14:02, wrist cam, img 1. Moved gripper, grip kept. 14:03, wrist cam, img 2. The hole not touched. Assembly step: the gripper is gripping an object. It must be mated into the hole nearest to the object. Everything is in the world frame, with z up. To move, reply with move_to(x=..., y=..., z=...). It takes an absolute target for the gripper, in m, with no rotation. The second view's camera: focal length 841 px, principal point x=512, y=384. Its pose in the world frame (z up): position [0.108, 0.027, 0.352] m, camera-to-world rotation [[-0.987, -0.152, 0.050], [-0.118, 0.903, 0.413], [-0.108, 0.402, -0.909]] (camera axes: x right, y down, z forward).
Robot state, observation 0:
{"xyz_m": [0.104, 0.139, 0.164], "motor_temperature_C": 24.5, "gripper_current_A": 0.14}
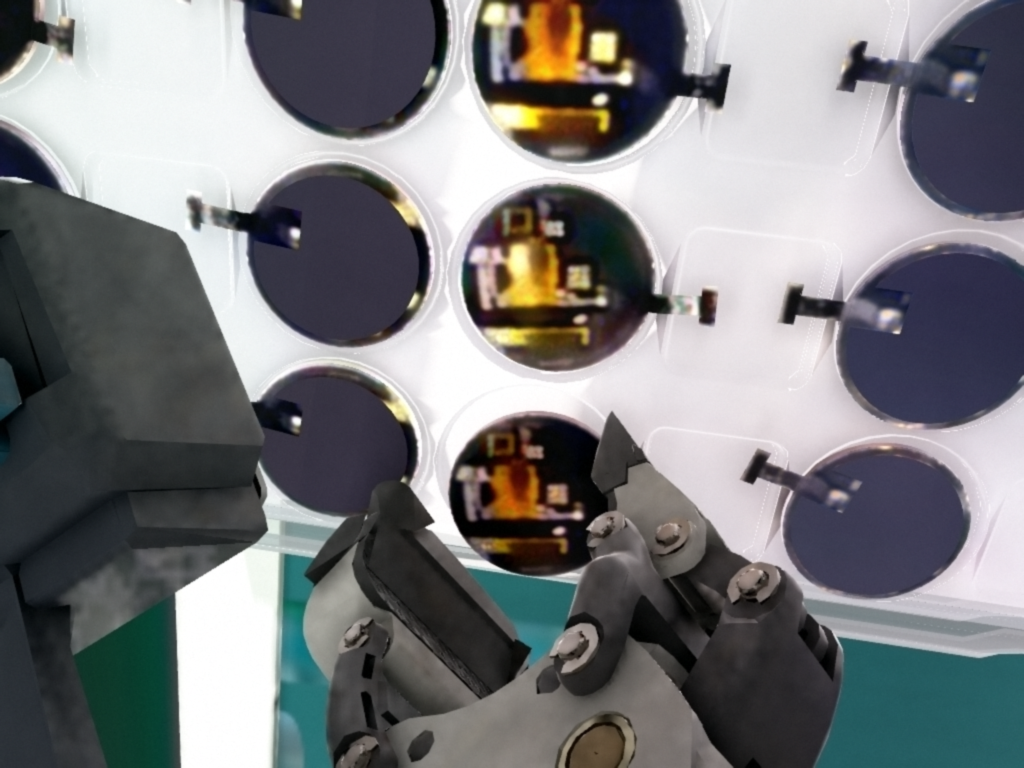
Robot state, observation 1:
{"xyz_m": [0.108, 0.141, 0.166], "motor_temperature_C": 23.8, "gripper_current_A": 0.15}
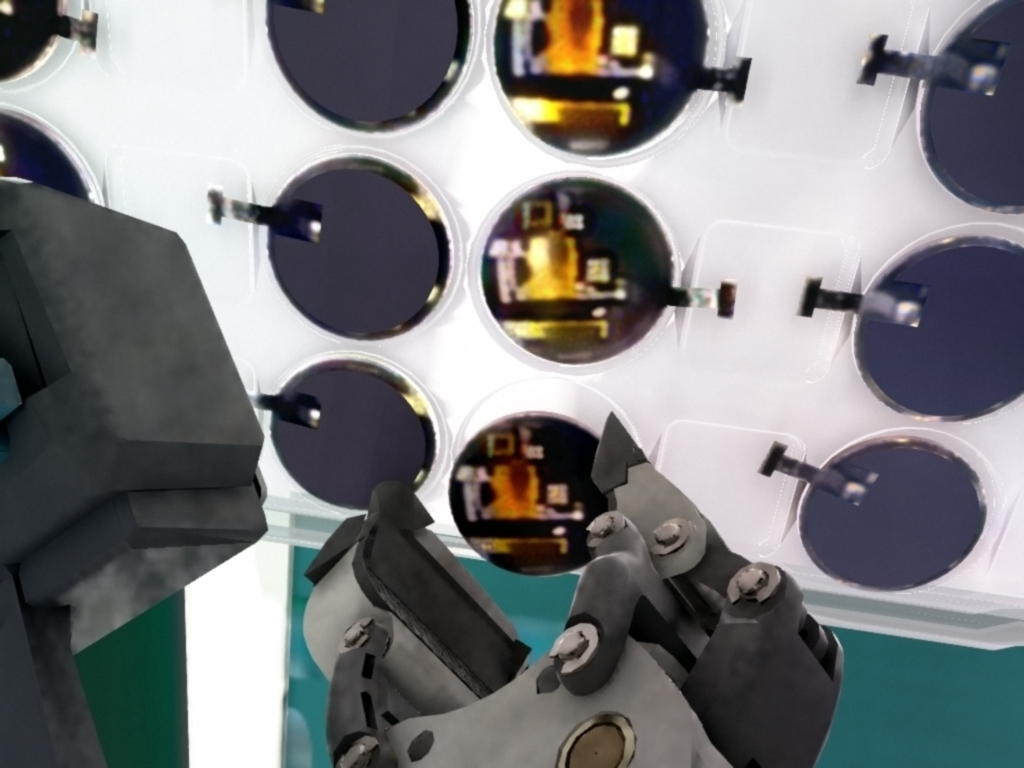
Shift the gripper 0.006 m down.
move_to(x=0.108, y=0.141, z=0.160)

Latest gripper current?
0.15 A

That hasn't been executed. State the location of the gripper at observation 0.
[0.104, 0.139, 0.164]

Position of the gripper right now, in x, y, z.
[0.108, 0.141, 0.166]
